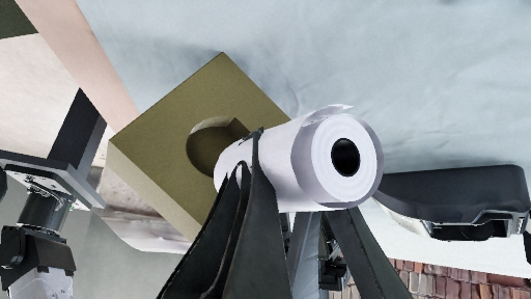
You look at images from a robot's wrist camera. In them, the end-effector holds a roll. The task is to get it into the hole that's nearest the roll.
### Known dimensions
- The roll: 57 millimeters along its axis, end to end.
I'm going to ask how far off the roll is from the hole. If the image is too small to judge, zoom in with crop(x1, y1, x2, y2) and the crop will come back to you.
crop(130, 19, 410, 299)
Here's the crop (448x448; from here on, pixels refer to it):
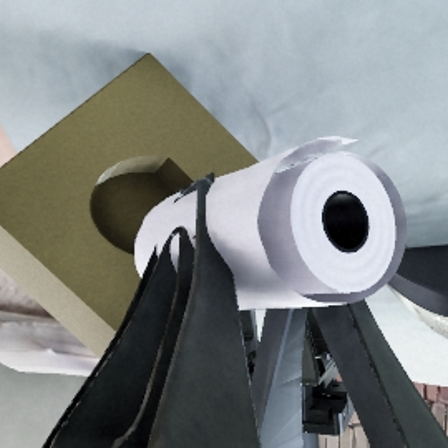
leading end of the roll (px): [198, 250]
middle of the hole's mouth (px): [151, 206]
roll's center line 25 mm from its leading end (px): [247, 240]
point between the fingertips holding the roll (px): [251, 212]
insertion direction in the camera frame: [-0.44, 0.33, 0.84]
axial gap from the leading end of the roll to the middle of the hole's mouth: 27 mm
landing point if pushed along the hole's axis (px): [164, 272]

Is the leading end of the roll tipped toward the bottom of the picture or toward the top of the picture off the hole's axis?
up

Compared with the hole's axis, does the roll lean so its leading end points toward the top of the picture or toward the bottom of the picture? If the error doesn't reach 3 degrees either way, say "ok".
up

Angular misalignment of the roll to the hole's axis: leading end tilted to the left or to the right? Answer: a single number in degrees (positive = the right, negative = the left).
-4.4

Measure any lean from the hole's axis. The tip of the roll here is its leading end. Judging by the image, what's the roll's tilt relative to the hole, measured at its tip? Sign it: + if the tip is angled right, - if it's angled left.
-4.4°

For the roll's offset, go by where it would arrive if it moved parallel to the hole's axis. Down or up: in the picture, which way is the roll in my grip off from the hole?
down

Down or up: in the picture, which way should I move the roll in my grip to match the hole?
up
